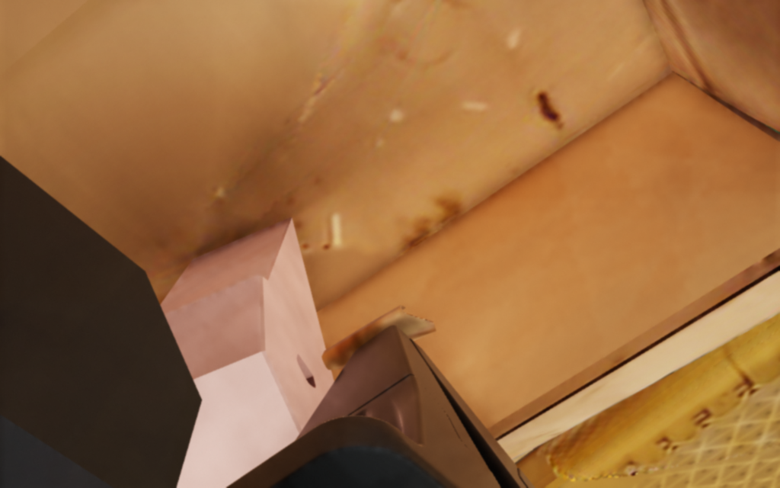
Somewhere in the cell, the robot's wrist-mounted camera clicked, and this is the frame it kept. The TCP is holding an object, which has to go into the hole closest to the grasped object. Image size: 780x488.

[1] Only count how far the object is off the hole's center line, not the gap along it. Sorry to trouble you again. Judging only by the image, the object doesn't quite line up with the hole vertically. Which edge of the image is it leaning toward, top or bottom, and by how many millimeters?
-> Top, 1 mm
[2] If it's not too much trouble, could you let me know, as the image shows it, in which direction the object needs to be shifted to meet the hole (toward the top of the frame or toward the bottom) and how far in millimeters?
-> Toward the bottom of the frame, 1 mm
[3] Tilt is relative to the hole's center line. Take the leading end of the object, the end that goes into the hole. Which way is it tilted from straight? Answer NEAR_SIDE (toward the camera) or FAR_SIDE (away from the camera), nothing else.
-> FAR_SIDE
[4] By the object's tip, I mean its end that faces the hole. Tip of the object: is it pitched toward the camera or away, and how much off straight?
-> Away, 5.8°
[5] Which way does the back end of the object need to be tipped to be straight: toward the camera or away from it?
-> The back end needs to be tipped away from the camera.
